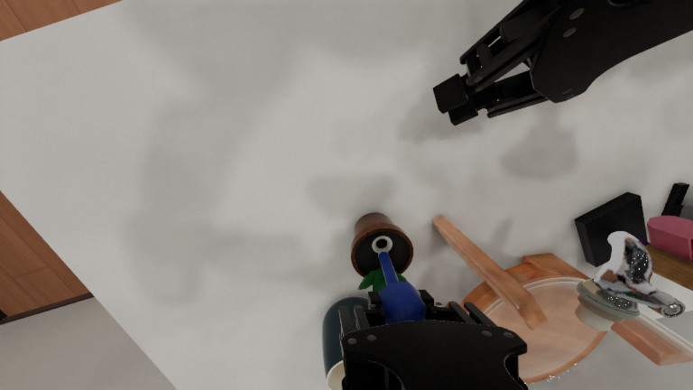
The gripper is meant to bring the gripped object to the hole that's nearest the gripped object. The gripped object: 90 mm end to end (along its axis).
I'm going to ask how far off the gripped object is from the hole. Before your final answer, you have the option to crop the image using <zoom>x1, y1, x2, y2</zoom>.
<zoom>320, 200, 420, 300</zoom>
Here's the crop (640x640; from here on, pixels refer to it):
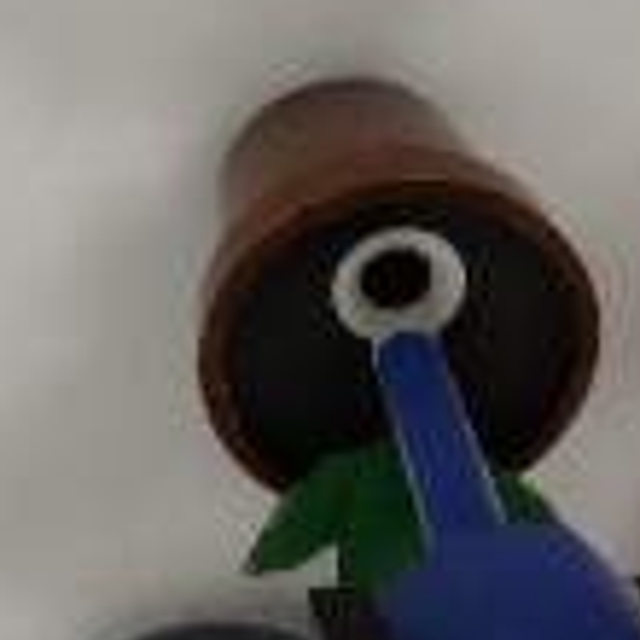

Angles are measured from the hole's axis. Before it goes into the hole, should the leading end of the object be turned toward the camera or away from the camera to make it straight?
toward

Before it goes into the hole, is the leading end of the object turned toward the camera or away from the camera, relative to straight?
away

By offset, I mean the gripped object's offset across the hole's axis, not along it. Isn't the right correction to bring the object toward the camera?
Yes

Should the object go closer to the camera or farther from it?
Closer

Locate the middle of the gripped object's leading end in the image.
(399,333)

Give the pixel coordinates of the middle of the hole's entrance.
(399,287)

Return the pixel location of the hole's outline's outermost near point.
(385,250)

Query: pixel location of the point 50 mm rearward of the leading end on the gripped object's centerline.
(471,543)

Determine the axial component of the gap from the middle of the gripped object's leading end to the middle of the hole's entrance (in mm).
3.1 mm

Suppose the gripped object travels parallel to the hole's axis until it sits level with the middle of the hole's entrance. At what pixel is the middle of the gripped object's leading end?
(395,322)

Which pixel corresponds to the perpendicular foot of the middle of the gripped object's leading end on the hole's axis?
(403,298)
